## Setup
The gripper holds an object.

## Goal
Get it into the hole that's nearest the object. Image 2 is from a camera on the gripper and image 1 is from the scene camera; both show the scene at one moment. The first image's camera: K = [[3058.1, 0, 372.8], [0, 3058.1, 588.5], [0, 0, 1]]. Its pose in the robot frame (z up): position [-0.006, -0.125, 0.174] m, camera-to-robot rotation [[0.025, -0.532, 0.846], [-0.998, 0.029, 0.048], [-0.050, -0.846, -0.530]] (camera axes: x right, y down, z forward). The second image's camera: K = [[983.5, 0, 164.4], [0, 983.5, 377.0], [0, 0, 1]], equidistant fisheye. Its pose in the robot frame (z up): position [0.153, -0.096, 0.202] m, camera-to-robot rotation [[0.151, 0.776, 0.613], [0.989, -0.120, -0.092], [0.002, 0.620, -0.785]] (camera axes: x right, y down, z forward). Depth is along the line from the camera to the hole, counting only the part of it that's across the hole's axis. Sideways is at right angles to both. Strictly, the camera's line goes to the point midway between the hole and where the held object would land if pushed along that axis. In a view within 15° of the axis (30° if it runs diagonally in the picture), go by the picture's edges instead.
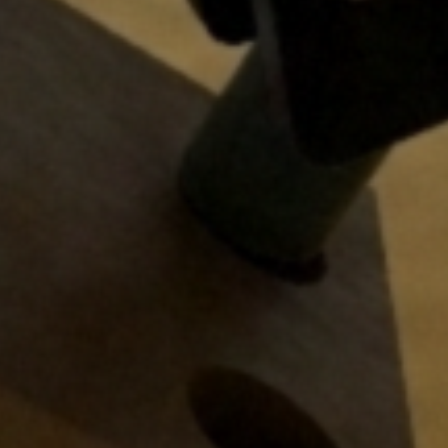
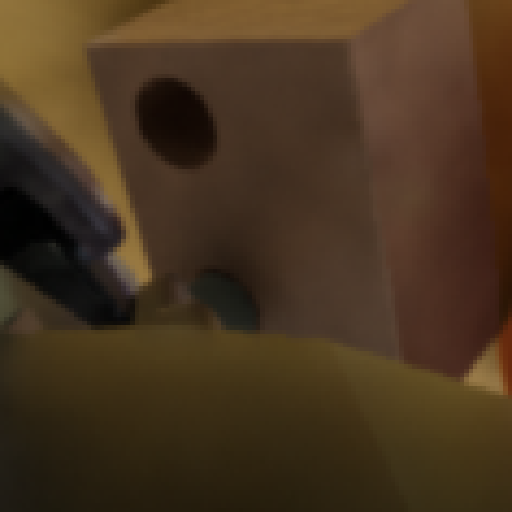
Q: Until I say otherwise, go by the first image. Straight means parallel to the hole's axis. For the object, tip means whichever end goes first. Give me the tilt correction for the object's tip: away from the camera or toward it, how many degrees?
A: Toward the camera, 4°
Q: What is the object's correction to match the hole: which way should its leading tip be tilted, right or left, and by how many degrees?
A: Left, 4 degrees
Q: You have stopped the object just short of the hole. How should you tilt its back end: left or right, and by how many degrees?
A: Right, 4°
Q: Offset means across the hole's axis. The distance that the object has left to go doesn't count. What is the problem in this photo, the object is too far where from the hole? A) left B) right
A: A
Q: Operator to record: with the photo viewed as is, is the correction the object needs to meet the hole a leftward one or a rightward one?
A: Rightward
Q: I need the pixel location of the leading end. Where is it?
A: (246, 212)
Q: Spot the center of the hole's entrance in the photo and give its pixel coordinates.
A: (252, 221)
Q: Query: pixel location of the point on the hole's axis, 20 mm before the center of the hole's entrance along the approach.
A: (375, 60)
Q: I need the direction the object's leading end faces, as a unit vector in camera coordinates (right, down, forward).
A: [-0.52, 0.69, 0.51]
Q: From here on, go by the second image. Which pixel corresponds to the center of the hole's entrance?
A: (222, 308)
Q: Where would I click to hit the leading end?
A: (224, 307)
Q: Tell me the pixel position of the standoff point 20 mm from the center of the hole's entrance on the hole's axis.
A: (156, 367)
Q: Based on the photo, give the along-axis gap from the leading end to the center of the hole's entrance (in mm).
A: 1 mm
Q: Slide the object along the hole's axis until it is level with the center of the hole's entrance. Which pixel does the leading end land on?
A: (227, 304)
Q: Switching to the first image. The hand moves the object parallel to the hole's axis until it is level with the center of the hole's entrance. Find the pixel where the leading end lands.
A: (241, 219)
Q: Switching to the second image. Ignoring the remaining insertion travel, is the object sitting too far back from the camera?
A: No.
